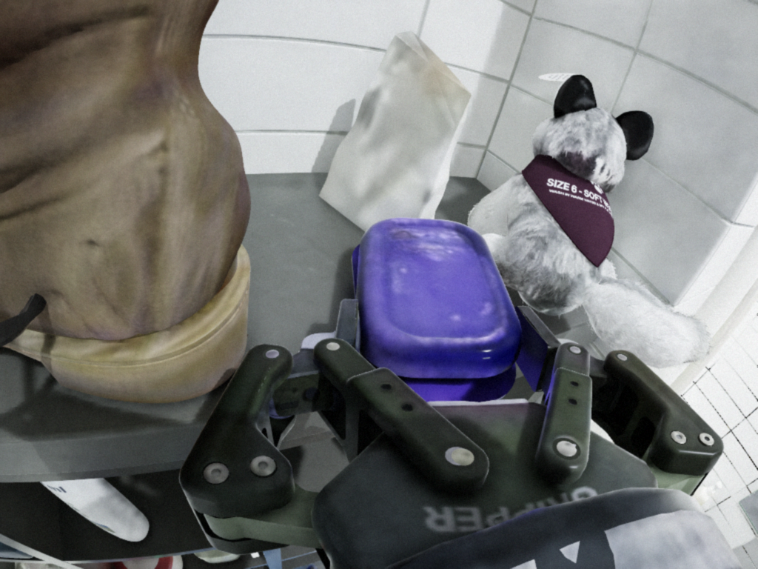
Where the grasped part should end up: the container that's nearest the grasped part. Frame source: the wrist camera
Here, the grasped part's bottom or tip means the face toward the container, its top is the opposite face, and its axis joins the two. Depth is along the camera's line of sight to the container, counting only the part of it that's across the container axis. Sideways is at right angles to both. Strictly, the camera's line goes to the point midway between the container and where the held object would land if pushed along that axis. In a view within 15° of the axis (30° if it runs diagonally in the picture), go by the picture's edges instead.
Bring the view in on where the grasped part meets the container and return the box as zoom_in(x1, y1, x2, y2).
zoom_in(240, 80, 610, 450)
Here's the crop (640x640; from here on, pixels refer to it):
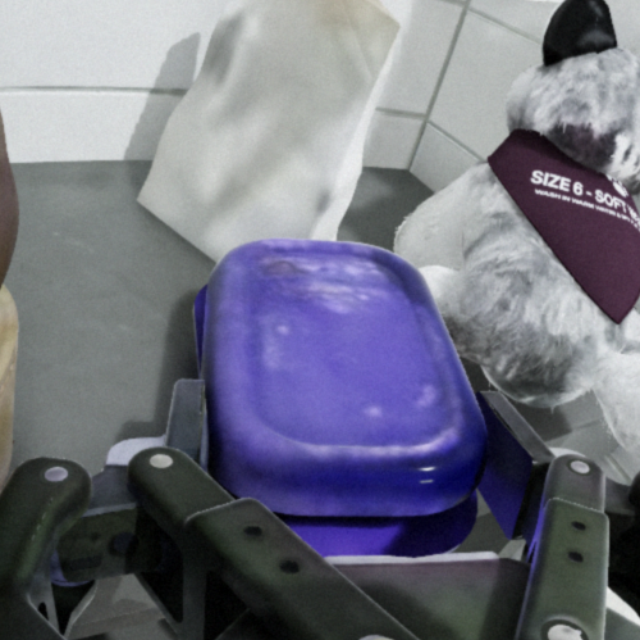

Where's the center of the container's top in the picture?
(327, 390)

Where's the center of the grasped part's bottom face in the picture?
(332, 359)

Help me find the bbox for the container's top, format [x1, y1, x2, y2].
[194, 273, 476, 558]

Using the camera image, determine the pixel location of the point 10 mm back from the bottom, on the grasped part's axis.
(337, 330)

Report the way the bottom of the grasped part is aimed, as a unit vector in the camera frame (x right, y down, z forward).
[-0.06, 0.78, 0.62]

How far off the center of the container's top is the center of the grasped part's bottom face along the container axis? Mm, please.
7.7 mm

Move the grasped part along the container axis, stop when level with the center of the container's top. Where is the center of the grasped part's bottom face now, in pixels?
(323, 379)

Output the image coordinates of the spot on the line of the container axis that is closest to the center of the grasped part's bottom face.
(336, 370)

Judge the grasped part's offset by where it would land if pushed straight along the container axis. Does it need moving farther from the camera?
No.

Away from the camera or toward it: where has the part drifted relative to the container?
Away from it

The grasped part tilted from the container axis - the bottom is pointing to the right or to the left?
Right

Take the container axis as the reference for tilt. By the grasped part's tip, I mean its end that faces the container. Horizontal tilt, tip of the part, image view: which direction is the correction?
Left

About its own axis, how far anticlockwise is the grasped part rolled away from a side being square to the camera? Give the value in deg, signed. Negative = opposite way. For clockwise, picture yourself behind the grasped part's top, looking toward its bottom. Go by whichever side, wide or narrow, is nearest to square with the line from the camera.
13

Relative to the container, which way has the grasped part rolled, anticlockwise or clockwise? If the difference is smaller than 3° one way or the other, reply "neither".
Clockwise

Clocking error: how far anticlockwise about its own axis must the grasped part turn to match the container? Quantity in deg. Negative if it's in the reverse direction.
6
